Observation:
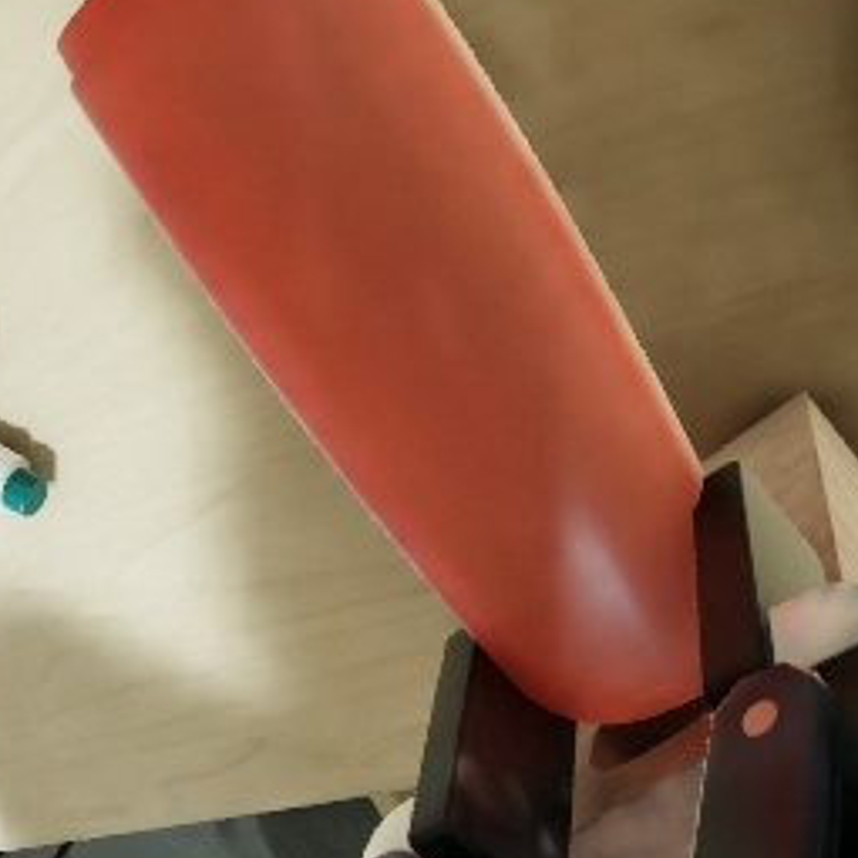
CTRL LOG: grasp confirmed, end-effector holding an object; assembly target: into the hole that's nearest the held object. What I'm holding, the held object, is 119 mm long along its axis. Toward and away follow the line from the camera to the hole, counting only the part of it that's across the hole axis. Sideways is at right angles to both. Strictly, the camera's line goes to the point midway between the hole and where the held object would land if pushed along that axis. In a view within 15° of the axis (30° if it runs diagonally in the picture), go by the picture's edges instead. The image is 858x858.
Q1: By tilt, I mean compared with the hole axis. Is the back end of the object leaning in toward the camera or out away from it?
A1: toward
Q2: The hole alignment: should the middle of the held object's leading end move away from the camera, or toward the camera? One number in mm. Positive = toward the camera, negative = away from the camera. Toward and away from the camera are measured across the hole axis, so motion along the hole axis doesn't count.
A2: -3.7
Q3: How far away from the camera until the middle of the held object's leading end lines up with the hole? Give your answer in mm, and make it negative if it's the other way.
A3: 3.7
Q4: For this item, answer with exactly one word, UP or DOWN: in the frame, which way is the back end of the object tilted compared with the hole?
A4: UP
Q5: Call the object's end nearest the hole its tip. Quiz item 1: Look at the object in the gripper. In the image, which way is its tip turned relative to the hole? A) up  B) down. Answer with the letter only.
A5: B
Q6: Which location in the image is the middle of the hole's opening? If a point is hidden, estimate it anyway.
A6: [679, 694]
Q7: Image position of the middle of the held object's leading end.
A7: [674, 694]
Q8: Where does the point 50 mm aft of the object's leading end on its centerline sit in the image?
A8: [474, 386]
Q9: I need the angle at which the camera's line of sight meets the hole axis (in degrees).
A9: 63 deg
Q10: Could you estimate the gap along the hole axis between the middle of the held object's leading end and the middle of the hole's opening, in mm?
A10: 2.4 mm
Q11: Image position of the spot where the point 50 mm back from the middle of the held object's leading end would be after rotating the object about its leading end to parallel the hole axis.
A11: [409, 438]
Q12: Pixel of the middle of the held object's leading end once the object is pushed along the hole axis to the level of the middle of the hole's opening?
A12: [685, 705]
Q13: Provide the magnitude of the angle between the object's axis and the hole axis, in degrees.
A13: 12 deg
